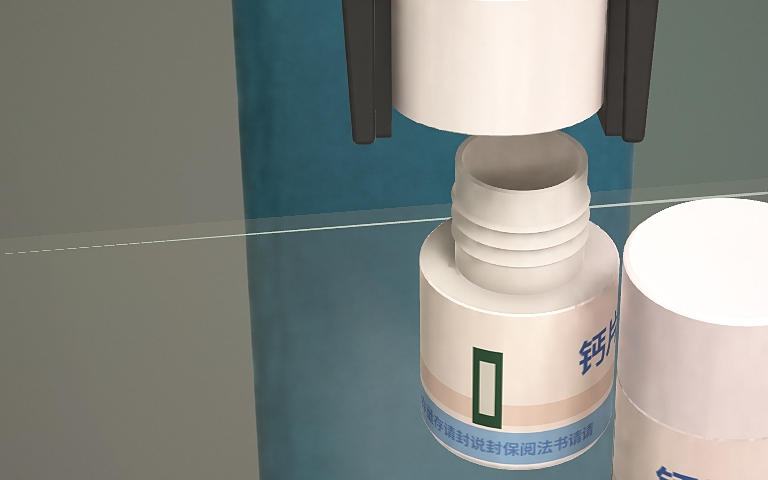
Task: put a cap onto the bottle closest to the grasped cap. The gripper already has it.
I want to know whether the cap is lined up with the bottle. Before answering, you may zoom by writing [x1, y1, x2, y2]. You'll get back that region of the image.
[250, 0, 650, 400]
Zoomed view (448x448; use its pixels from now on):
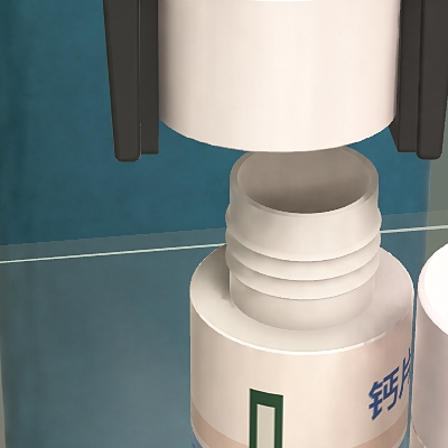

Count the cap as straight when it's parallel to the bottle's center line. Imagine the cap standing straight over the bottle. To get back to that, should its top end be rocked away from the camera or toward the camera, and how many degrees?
Toward the camera, 9 degrees.

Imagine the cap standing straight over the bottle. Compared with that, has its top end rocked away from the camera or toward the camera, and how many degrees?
Away from the camera, 9 degrees.

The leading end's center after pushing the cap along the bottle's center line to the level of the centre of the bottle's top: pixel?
(273, 212)

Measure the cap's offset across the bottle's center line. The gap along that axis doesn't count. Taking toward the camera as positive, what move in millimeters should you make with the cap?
-11.4 mm

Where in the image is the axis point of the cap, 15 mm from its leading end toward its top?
(277, 22)

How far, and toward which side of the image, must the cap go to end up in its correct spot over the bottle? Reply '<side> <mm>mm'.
right 5.1mm

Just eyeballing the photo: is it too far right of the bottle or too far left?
It's too far left.

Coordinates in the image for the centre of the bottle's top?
(304, 177)

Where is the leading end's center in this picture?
(275, 107)

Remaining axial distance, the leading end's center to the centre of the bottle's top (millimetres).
20.7 mm
